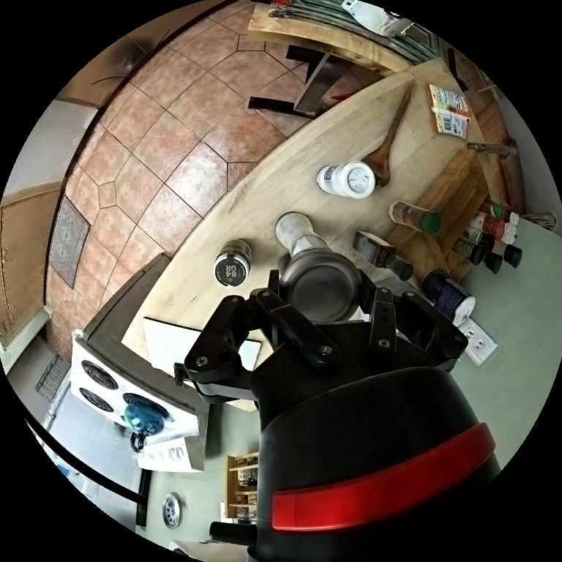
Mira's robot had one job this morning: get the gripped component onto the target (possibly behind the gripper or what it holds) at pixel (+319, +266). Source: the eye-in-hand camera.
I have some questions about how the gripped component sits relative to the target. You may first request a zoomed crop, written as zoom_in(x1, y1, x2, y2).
zoom_in(260, 220, 380, 340)
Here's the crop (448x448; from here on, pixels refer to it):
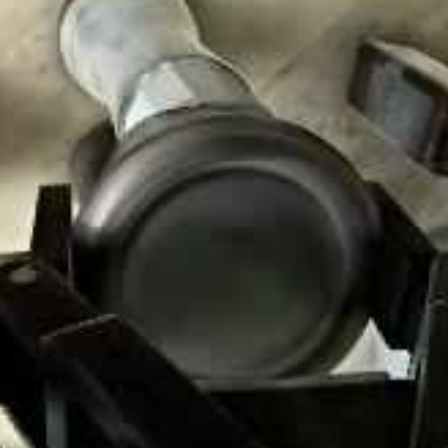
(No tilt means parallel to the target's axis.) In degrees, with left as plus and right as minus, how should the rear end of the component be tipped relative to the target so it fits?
-6°
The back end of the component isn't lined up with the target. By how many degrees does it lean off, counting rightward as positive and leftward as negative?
-6°
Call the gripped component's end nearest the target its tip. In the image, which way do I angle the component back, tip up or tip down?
Tip up
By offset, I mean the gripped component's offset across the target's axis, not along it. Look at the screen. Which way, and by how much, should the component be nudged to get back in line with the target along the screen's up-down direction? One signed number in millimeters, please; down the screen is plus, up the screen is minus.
-3 mm
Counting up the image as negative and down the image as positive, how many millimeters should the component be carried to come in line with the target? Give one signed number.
-3 mm
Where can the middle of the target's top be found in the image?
(221, 171)
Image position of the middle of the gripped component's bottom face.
(189, 194)
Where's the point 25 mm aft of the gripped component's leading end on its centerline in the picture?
(204, 224)
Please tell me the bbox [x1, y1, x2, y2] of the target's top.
[147, 99, 291, 239]
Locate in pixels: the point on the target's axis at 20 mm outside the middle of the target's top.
(242, 203)
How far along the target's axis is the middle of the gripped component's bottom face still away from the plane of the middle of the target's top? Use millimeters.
8 mm
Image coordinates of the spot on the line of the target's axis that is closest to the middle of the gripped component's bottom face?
(229, 184)
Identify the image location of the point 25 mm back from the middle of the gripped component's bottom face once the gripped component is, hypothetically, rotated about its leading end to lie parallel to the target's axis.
(213, 239)
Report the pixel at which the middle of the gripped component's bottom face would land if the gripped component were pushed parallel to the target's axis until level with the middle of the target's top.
(182, 182)
